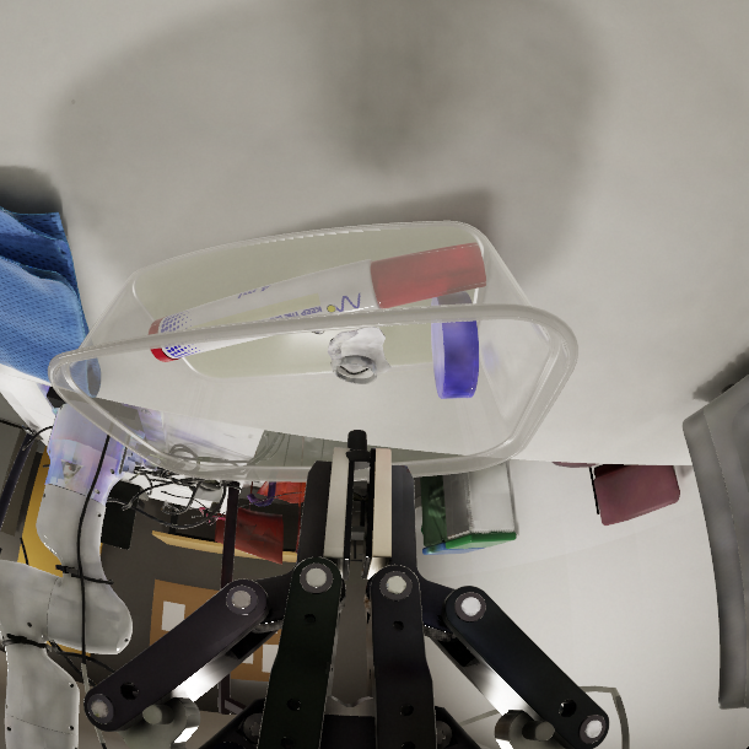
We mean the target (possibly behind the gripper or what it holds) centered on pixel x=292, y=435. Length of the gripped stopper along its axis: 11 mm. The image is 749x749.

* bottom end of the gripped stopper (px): [357, 432]
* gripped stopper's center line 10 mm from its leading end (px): [357, 462]
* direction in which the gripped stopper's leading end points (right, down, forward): [0.00, -0.83, 0.56]
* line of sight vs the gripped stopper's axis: 66°
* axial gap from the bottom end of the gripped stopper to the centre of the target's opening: 2.6 mm
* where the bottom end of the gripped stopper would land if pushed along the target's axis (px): [357, 424]
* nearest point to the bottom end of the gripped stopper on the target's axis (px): [292, 442]
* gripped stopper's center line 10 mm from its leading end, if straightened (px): [357, 462]
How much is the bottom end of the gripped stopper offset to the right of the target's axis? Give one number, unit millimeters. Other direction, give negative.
21.1
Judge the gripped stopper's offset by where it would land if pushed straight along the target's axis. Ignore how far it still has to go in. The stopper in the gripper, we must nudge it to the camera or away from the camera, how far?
Away from the camera, 11.2 mm.
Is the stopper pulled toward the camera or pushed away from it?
pulled
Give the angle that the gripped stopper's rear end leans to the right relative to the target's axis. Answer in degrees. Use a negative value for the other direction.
1
